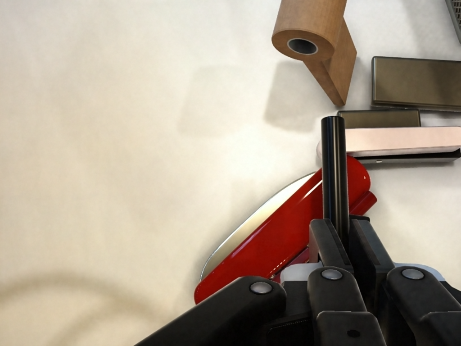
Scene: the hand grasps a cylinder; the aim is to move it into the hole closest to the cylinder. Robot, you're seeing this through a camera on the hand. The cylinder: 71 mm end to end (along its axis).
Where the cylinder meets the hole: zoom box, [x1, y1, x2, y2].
[220, 0, 460, 240]
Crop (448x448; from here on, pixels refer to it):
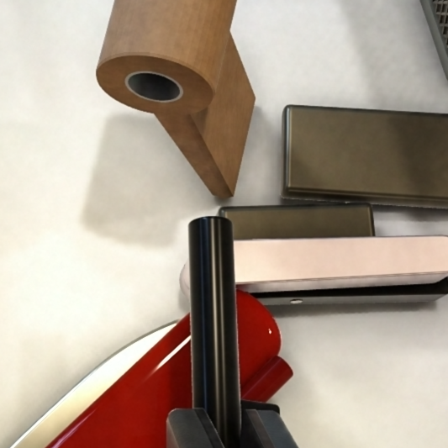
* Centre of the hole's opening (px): (153, 87)
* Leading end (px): (210, 222)
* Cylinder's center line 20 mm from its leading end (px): (213, 322)
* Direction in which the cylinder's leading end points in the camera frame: [0.02, -0.97, 0.23]
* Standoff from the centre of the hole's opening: 22.4 mm
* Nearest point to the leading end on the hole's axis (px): (127, 192)
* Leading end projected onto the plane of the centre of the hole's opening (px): (233, 119)
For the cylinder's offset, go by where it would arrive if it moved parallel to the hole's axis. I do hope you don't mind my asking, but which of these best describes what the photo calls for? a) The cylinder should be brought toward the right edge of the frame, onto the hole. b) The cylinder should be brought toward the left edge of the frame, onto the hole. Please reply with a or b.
b
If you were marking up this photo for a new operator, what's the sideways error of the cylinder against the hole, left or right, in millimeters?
Right, 16.8 mm
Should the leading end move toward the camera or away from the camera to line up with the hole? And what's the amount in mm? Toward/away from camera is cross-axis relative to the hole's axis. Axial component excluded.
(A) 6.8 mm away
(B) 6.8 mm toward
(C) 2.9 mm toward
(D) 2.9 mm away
B
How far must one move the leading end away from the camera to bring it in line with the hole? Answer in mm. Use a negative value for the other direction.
-6.8
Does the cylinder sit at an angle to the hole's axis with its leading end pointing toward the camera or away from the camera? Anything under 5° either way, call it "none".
none
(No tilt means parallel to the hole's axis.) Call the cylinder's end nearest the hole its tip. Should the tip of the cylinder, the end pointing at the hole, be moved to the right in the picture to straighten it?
Yes
